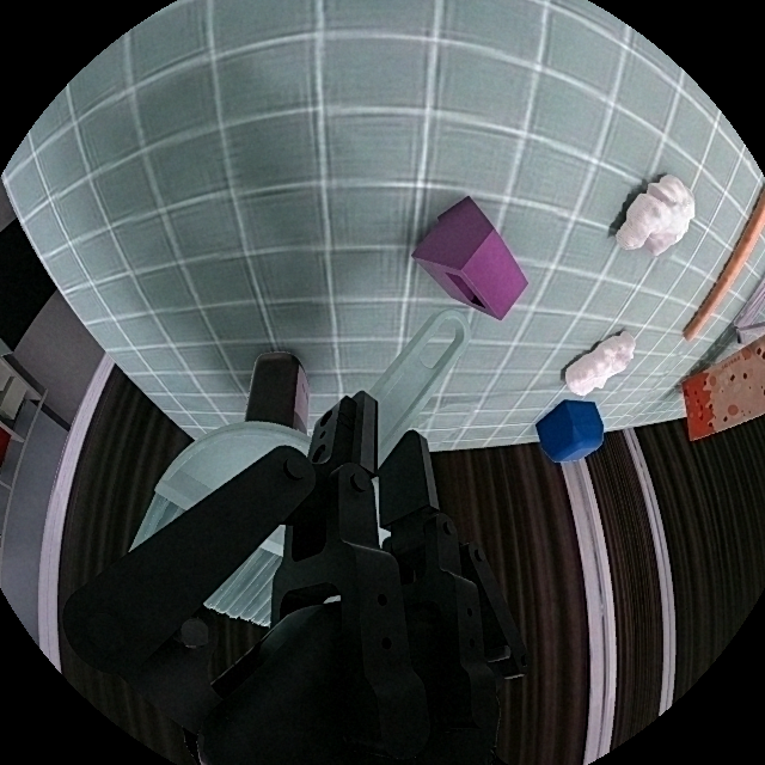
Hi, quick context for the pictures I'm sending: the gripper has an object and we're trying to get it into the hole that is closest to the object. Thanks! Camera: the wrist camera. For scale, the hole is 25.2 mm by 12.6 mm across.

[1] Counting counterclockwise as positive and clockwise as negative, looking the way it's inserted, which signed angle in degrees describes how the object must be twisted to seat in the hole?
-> -14°
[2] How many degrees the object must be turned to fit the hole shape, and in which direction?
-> 14° clockwise
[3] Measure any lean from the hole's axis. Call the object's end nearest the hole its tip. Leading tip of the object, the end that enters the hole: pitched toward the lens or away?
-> Away
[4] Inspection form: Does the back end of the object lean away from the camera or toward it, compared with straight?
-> The back end leans 13° toward the camera.
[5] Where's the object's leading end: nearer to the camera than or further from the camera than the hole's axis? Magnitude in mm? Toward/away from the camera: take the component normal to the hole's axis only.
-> Unclear from this view: somewhere between 9.0 mm nearer and 1.0 mm further. I'd look again from closer, or from another side.
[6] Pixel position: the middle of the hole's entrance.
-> (465, 290)
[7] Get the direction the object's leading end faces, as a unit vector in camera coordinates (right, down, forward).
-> [0.62, -0.78, 0.08]
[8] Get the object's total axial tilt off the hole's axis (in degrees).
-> 13 deg
